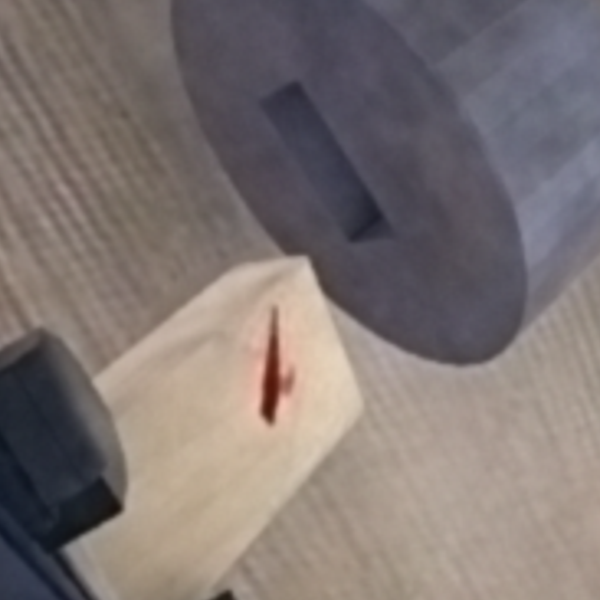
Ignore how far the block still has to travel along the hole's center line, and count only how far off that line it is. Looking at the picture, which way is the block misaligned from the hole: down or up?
Down
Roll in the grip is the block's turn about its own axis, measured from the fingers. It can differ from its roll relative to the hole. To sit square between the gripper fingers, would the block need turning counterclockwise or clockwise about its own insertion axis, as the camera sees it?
Counterclockwise
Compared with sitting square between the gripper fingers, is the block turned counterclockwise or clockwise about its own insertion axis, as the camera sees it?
Clockwise
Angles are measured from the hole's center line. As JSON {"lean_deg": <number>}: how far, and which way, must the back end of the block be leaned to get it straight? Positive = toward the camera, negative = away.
{"lean_deg": -27}
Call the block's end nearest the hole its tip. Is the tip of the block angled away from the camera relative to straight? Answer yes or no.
yes
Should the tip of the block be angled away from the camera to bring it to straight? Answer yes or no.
no
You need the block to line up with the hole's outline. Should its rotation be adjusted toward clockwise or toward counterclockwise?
It should be adjusted toward counterclockwise.
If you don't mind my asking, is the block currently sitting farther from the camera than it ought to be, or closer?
closer
